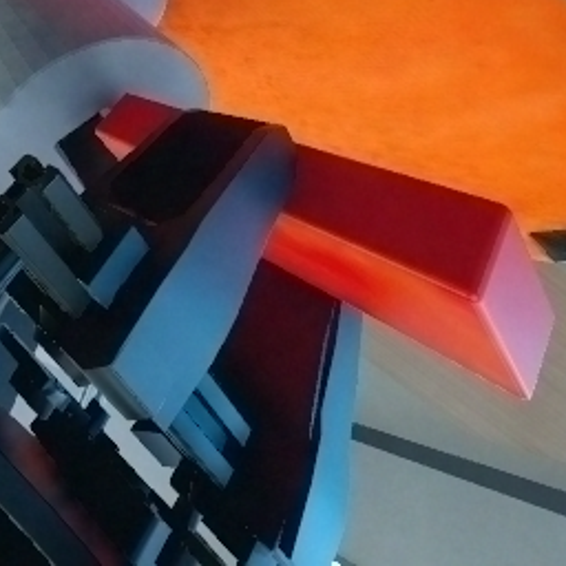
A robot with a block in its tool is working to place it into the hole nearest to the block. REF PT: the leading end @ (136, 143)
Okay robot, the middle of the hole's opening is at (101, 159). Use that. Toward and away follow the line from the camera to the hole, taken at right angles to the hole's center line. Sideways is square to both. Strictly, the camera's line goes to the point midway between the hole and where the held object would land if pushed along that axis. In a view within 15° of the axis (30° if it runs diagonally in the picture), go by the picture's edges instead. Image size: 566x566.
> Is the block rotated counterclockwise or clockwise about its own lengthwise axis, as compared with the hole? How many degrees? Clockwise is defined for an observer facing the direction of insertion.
5° counterclockwise
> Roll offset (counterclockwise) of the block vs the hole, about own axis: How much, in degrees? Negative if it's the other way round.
+5
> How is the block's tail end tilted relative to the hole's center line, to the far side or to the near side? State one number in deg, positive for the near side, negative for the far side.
+14
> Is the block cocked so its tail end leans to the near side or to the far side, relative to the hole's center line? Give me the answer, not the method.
Near side
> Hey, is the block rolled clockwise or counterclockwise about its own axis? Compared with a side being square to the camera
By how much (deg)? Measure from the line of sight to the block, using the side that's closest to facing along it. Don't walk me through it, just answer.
22° clockwise
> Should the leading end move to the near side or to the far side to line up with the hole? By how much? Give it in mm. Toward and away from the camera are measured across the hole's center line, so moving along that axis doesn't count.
4.7 mm to the far side
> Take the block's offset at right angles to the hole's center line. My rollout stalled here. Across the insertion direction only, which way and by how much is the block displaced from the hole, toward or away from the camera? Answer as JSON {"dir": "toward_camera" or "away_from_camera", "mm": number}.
{"dir": "toward_camera", "mm": 4.7}
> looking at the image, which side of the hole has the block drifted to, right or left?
right
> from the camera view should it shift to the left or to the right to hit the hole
to the left
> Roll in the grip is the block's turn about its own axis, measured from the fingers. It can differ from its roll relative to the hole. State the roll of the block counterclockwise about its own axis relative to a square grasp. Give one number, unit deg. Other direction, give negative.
+5
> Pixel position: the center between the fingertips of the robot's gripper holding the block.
(289, 191)
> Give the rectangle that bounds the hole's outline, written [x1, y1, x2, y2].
[51, 105, 144, 206]
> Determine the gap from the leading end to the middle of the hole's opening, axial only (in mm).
7.4
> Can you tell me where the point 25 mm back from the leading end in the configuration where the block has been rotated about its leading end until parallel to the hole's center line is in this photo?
(188, 207)
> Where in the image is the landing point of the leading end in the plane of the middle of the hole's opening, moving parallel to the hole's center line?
(123, 127)
